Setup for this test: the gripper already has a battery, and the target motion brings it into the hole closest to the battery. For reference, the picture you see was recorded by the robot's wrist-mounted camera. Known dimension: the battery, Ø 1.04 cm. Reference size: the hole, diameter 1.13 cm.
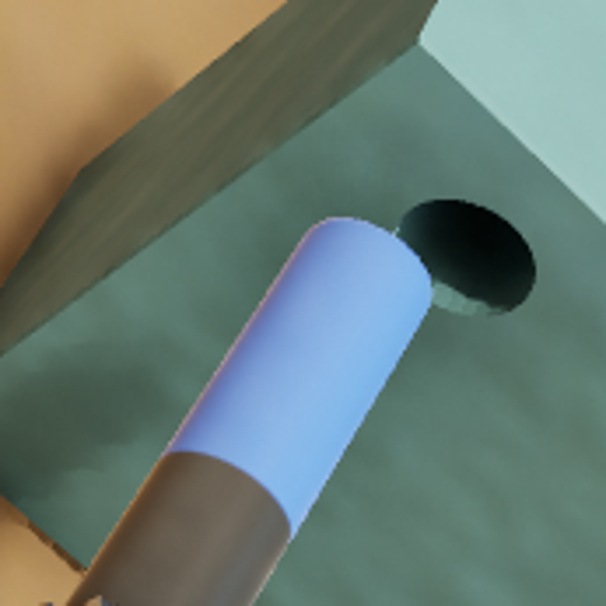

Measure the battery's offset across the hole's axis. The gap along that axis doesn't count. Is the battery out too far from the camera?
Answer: No

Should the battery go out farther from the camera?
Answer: Yes

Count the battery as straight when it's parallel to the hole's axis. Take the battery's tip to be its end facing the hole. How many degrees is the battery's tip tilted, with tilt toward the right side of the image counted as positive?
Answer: 4°

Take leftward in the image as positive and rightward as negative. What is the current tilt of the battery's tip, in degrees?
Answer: -4°

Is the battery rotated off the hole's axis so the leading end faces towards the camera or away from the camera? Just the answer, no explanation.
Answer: Towards

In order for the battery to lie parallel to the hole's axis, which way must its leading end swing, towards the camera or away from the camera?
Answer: Away
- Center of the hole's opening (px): [463, 258]
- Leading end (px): [375, 258]
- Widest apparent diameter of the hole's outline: 150 px
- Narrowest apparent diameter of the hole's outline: 108 px
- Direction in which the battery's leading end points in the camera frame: [0.45, -0.69, 0.57]
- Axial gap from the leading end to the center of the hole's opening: 0.8 cm
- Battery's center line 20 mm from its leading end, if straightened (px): [278, 442]
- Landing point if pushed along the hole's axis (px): [409, 192]
